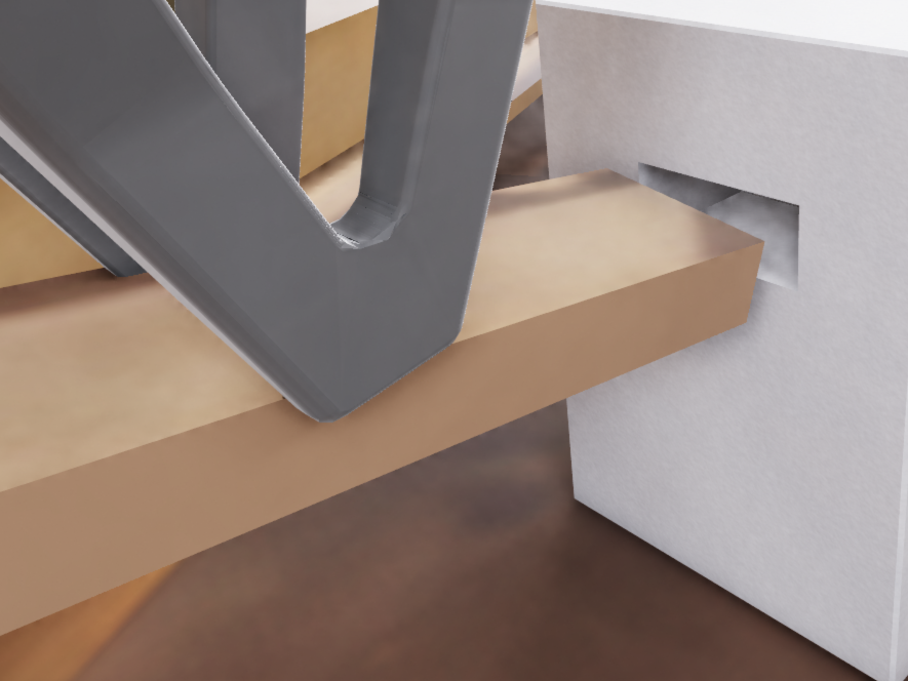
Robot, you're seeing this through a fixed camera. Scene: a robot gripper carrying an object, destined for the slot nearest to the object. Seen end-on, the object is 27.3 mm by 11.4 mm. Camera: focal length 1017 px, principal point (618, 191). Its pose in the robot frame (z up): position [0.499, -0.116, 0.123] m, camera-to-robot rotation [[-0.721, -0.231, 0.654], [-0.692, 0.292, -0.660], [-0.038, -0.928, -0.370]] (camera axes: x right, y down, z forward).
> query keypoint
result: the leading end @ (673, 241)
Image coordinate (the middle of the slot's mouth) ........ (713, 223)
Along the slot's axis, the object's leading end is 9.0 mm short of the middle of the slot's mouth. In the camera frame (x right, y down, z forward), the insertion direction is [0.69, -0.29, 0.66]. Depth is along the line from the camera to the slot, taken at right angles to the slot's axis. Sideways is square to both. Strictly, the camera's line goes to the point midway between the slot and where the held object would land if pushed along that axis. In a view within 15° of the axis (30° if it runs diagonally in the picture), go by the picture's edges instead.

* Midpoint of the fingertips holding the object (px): (302, 328)
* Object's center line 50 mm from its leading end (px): (350, 337)
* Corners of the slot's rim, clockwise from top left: (638, 161), (799, 205), (797, 291), (641, 238)
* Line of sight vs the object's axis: 41°
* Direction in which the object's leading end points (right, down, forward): [0.67, -0.15, 0.72]
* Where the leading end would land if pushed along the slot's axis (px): (715, 220)
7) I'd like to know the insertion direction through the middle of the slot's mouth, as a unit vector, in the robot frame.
[0.00, -1.00, 0.00]
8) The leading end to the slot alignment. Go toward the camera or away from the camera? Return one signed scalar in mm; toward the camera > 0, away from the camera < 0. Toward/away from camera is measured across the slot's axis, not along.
-1
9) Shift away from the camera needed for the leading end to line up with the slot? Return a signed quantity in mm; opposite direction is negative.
1
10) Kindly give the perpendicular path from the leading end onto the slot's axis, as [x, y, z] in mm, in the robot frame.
[0.3, 0.0, -0.5]
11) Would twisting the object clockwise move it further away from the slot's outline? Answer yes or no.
Yes
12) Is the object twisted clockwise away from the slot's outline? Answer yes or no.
Yes
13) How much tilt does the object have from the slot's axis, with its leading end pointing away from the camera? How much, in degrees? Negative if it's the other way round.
6
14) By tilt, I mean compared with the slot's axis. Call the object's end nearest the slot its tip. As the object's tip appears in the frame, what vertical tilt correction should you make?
Tip tilted up
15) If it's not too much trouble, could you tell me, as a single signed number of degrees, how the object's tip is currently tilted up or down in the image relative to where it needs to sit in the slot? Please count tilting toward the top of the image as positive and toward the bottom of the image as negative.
-6°
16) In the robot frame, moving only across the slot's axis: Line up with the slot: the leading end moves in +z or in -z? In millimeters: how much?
0 mm
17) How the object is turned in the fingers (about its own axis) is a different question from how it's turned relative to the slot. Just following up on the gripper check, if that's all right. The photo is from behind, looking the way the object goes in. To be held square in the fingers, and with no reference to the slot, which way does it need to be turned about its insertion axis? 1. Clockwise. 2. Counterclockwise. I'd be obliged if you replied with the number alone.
2
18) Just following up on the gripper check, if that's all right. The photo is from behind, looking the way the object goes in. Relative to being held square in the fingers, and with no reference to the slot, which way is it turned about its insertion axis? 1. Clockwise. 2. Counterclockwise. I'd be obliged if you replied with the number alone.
1
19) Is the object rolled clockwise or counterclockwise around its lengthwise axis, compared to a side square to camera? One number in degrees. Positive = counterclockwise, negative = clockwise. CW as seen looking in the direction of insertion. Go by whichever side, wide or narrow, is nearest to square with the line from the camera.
-35
